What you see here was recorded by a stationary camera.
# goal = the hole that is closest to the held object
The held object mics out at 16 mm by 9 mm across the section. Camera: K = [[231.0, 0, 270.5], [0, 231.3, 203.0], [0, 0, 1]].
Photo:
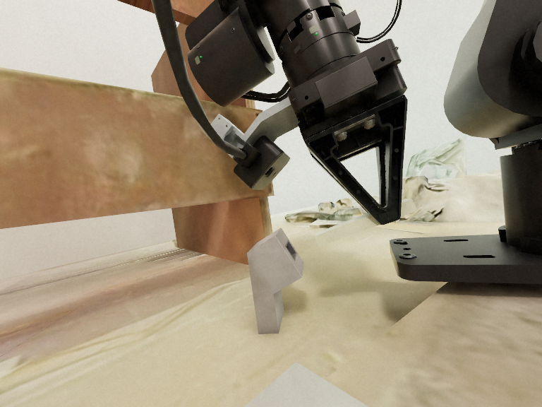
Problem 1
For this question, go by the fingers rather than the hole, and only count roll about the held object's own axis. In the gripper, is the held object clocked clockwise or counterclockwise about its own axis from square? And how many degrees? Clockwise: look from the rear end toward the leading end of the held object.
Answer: Counterclockwise, 1°
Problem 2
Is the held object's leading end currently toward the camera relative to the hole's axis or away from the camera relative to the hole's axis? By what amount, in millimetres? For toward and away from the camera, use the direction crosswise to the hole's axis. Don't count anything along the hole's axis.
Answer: Hard to tell from this view: probably between 9 mm toward and 8 mm away. A closer look or another angle would help.
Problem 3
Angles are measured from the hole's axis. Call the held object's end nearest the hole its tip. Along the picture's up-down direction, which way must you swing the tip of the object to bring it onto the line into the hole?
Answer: Downward
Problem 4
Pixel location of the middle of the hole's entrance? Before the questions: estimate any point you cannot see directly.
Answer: (291, 249)
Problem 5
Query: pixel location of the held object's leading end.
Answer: (316, 239)
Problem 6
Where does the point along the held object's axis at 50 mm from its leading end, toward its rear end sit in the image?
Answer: (377, 217)
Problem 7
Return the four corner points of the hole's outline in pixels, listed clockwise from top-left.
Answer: (288, 241), (295, 252), (294, 259), (286, 247)
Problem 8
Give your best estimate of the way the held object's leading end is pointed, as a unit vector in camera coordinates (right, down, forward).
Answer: [-0.89, 0.39, 0.25]
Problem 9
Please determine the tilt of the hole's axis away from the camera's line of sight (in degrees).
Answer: 77°
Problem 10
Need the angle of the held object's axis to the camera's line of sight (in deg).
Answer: 82°
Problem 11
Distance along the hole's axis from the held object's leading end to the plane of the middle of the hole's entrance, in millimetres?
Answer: 23 mm
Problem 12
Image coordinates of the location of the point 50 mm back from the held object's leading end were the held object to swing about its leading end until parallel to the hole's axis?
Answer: (371, 206)
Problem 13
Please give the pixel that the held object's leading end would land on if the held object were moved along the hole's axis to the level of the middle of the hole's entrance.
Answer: (293, 253)
